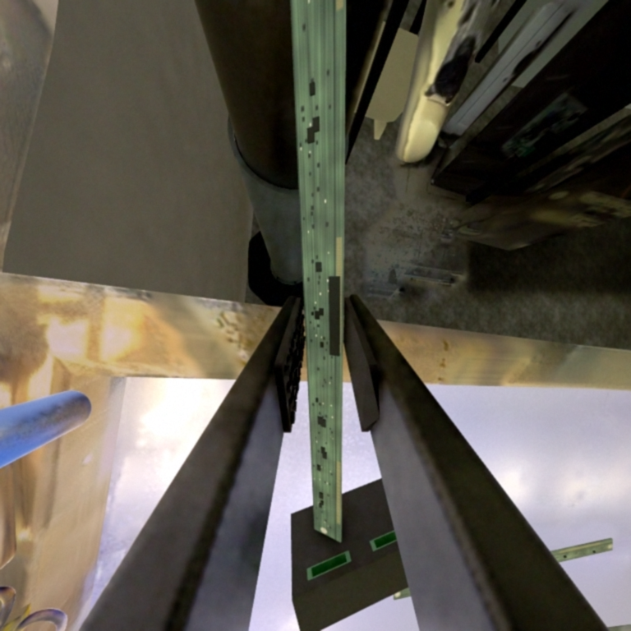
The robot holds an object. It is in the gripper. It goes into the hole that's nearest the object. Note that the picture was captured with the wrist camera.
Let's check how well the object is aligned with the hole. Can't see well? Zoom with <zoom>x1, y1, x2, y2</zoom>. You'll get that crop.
<zoom>230, 430, 400, 600</zoom>
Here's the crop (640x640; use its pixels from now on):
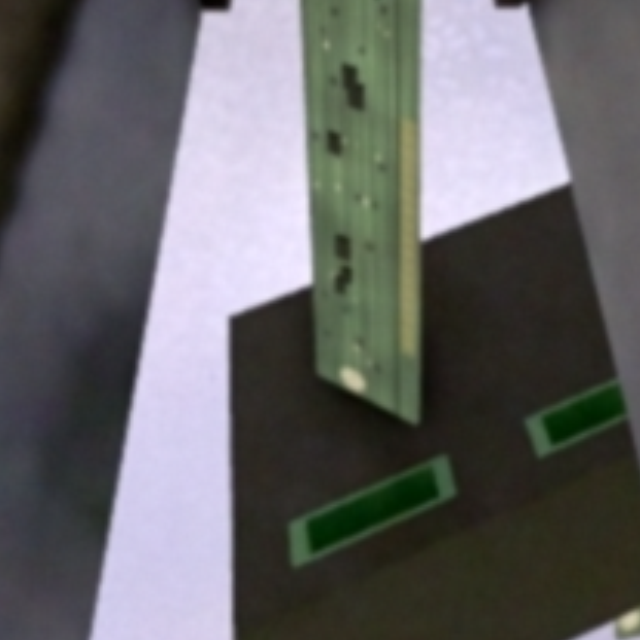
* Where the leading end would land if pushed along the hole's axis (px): (371, 414)
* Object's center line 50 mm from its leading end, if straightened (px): (302, 140)
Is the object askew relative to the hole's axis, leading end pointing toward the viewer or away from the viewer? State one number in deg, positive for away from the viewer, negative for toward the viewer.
15
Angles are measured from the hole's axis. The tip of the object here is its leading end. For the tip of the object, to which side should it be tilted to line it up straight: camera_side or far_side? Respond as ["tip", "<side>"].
["tip", "camera_side"]
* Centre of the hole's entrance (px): (372, 509)
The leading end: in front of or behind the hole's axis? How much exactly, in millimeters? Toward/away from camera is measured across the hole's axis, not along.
Behind, 12.2 mm
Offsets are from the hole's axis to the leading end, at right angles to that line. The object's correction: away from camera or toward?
Toward the camera.
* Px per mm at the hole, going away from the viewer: 7.8
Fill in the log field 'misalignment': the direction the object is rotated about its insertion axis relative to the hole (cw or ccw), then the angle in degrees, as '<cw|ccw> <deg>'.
cw 32
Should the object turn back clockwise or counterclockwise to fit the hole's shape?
counterclockwise
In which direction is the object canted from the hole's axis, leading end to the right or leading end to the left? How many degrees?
Left, 8°
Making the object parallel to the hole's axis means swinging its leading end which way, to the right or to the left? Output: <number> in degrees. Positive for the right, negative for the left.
8
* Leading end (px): (366, 394)
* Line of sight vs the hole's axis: 36°
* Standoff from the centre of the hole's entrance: 3.9 mm
